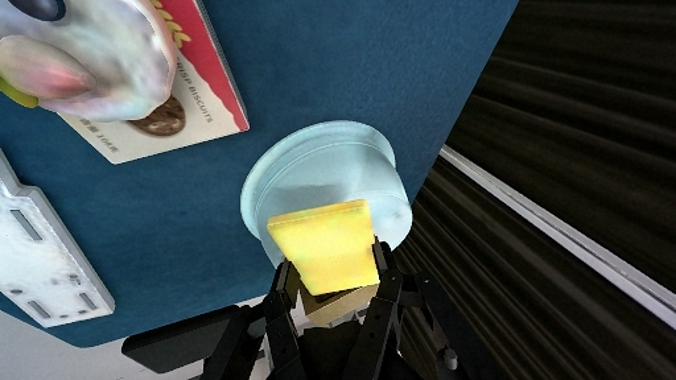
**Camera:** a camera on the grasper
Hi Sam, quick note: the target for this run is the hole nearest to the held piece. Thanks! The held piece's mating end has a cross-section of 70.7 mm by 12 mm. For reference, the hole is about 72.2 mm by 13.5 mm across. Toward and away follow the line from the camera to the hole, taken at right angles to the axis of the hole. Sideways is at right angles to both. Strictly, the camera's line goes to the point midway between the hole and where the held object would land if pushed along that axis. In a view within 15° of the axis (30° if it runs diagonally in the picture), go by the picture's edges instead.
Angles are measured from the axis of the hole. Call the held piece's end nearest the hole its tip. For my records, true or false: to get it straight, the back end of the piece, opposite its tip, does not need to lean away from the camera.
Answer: True
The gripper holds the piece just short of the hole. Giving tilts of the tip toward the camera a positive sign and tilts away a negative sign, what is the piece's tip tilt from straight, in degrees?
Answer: +7°
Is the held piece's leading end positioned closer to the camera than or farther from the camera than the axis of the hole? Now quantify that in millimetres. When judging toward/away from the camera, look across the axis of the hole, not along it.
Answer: Closer, 2.6 mm
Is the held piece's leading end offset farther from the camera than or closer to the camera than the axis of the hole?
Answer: Closer
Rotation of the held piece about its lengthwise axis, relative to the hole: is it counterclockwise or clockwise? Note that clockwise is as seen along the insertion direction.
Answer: Clockwise
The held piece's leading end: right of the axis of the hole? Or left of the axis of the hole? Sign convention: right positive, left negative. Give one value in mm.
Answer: -3.1
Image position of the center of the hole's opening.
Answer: (347, 281)
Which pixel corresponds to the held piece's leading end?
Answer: (345, 284)
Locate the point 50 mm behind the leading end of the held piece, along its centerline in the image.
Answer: (334, 256)
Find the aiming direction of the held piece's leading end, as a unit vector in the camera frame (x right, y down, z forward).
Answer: [0.21, 0.75, 0.62]
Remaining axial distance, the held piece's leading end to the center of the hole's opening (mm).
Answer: Hard to tell from this far: roughly 0 to 18 mm. A closer look would help.
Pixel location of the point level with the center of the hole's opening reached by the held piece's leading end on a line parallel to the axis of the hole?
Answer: (346, 285)
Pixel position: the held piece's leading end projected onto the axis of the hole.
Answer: (347, 280)
